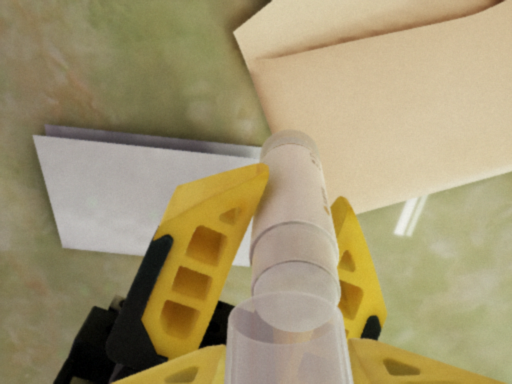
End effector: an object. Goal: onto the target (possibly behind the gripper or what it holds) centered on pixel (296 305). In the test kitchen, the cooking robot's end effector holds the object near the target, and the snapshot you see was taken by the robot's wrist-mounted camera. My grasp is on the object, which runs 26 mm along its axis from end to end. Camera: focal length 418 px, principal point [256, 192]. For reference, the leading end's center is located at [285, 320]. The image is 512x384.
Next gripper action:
Tilt the object's back end 17° to the near side, pivoting on its leading end. Shift the object 3 mm right and 3 mm to the far side. Then slide it straight on.
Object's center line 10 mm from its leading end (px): [287, 365]
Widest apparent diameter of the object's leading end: 114 px
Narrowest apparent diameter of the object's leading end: 55 px
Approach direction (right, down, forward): [0.03, -0.48, 0.88]
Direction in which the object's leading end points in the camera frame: [0.00, -0.71, 0.70]
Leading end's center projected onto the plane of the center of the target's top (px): [284, 297]
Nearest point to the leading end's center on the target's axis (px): [298, 328]
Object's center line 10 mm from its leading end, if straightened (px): [286, 357]
